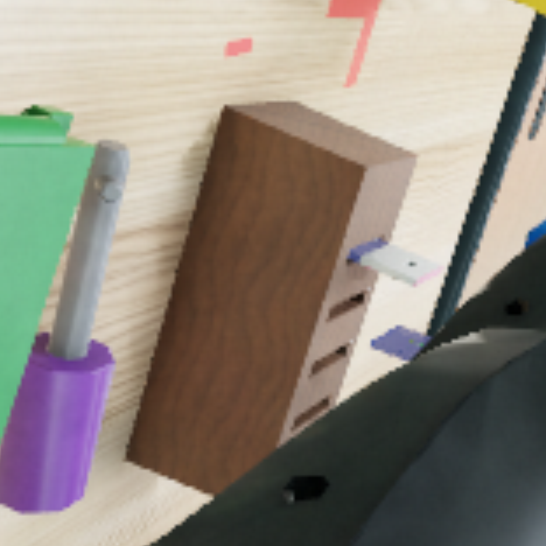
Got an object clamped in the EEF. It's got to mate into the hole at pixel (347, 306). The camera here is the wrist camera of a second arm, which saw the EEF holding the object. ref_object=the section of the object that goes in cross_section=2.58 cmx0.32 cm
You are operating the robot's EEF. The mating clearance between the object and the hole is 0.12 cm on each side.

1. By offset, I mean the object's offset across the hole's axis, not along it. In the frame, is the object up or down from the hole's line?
It's down from the line in the frame.
